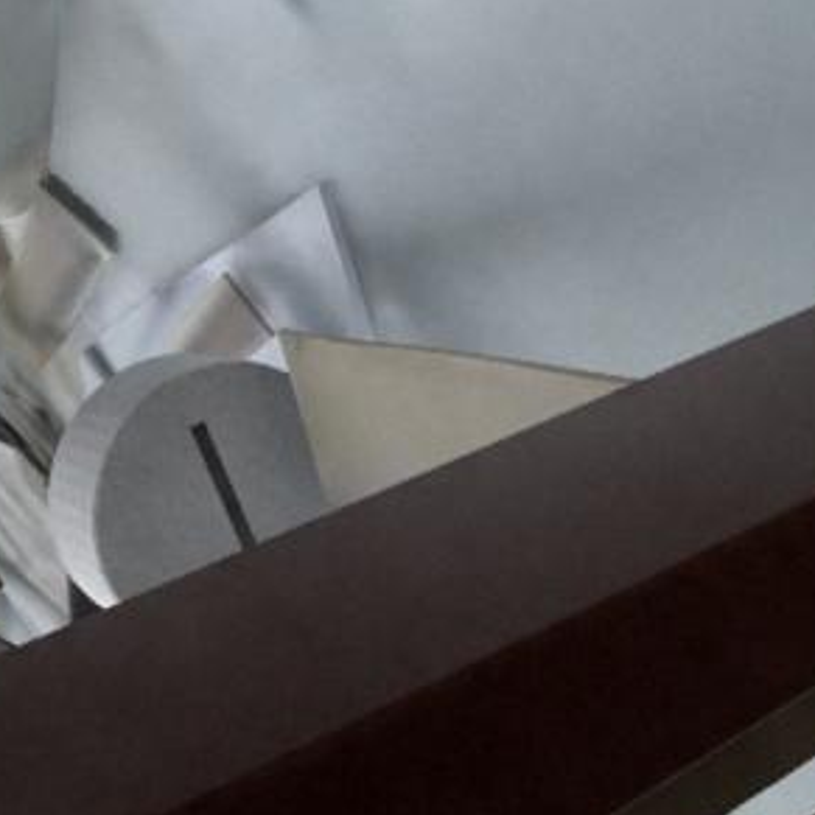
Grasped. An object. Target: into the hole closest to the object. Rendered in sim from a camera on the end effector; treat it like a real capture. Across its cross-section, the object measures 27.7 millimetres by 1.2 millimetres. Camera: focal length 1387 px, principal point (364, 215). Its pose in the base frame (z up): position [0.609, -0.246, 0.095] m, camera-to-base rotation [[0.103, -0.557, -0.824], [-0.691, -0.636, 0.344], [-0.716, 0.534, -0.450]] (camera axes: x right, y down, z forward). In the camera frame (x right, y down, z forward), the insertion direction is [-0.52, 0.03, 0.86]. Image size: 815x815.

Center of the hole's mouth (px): (232, 506)
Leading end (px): (304, 413)
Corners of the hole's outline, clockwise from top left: (190, 428), (204, 420), (273, 581), (260, 589)
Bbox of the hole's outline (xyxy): [190, 420, 273, 589]
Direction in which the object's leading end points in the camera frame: [-0.26, 0.07, 0.96]
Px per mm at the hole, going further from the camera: 5.6
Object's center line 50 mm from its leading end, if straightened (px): (497, 450)
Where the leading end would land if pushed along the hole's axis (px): (273, 408)
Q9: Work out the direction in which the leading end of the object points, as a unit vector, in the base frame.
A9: [-0.86, 0.47, -0.21]
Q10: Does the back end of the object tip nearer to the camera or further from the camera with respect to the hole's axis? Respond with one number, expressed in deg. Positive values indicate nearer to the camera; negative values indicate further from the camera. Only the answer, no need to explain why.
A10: 16
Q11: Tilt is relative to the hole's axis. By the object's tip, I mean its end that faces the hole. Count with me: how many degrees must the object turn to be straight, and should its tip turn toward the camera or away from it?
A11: 16 degrees, toward the camera.
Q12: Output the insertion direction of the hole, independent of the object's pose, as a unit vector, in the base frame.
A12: [-0.78, 0.63, 0.00]
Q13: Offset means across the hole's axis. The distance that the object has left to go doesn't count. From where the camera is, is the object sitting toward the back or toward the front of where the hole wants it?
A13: back
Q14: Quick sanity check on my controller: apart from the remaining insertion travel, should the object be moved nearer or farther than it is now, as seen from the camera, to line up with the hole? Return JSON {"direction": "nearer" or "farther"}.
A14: {"direction": "nearer"}
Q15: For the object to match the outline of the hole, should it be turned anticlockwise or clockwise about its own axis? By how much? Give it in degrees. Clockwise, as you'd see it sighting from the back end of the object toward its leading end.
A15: Anticlockwise, 8°
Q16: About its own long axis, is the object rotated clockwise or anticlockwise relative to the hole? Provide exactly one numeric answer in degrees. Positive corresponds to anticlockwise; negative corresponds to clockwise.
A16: -8
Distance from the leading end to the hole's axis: 17 mm
